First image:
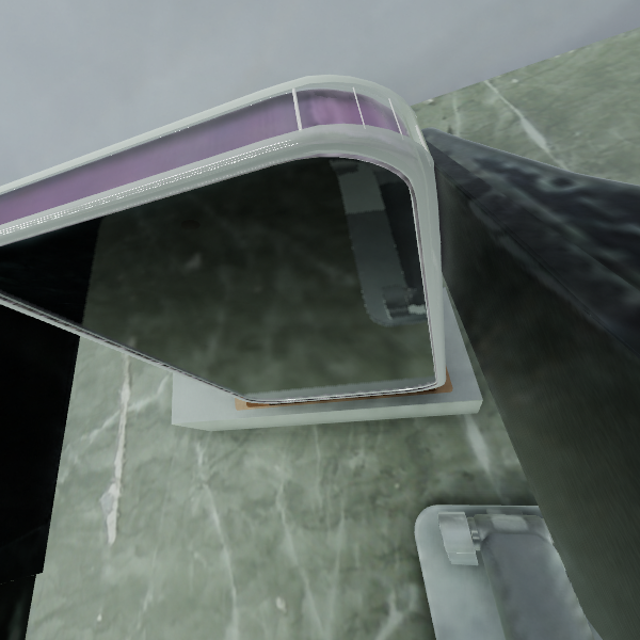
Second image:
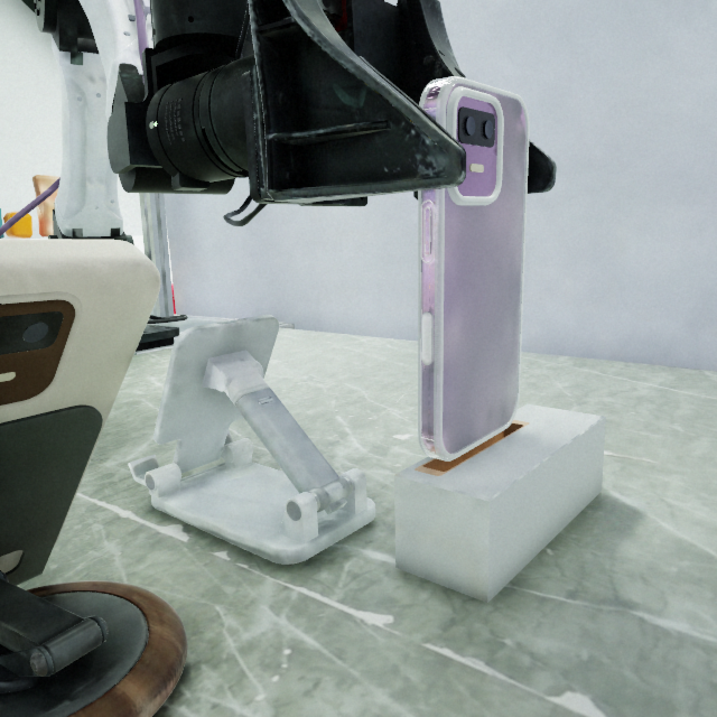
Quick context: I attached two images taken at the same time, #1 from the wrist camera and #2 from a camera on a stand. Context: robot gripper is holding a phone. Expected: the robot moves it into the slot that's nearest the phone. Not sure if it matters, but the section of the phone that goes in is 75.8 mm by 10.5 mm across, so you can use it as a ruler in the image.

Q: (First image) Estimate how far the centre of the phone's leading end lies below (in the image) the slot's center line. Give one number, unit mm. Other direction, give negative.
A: 0.5
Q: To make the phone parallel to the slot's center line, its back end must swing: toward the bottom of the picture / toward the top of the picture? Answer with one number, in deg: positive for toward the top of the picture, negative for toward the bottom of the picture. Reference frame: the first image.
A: -1
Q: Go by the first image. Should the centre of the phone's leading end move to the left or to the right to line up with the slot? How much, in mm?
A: left, 3.8 mm
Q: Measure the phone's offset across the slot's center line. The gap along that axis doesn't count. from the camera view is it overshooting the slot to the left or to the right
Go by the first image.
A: to the right
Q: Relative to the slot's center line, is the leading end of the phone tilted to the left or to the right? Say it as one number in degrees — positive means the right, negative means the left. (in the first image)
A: -1
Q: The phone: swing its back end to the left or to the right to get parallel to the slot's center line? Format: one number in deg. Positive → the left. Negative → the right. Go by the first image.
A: 1
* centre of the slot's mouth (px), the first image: (331, 385)
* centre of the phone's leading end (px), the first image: (340, 384)
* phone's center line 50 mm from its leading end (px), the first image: (308, 356)
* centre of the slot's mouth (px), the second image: (477, 444)
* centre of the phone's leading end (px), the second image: (472, 442)
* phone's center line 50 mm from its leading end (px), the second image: (474, 334)
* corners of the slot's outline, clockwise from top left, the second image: (421, 466), (504, 421), (524, 425), (444, 472)
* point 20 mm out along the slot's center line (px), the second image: (478, 402)
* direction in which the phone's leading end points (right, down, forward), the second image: [0.02, 0.98, 0.22]
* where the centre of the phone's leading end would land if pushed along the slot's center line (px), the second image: (472, 446)
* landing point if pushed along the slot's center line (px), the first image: (341, 385)
